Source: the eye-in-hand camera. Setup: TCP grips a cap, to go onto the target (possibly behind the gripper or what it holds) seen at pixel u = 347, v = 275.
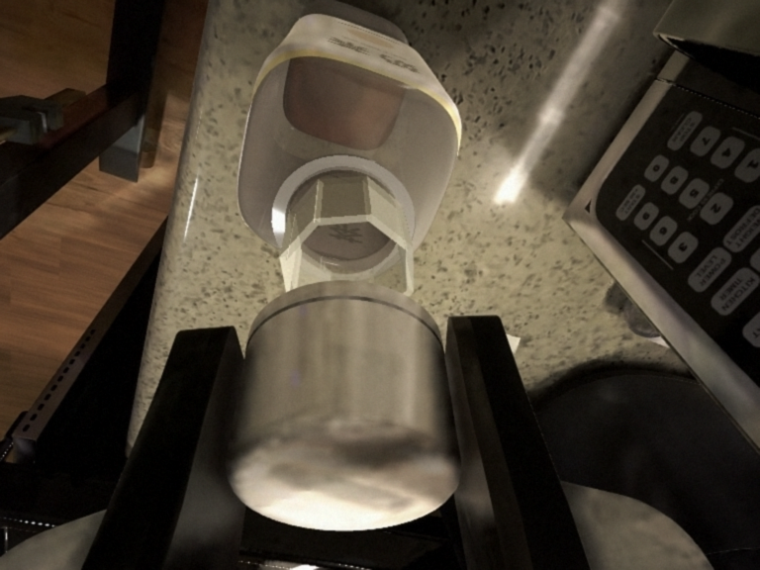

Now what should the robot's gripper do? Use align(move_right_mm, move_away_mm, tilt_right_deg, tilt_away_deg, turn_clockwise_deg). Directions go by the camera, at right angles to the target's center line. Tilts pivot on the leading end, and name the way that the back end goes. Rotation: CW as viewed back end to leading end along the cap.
align(0.4, -2.5, 1, -9, 0)

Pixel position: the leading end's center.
[346, 349]

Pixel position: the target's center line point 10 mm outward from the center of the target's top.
[348, 306]

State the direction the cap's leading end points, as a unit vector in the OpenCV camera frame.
[-0.04, -0.67, 0.74]

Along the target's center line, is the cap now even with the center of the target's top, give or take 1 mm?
No

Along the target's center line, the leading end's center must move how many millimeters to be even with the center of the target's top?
18.2 mm

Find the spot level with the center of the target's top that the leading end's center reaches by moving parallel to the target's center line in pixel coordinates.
[346, 286]
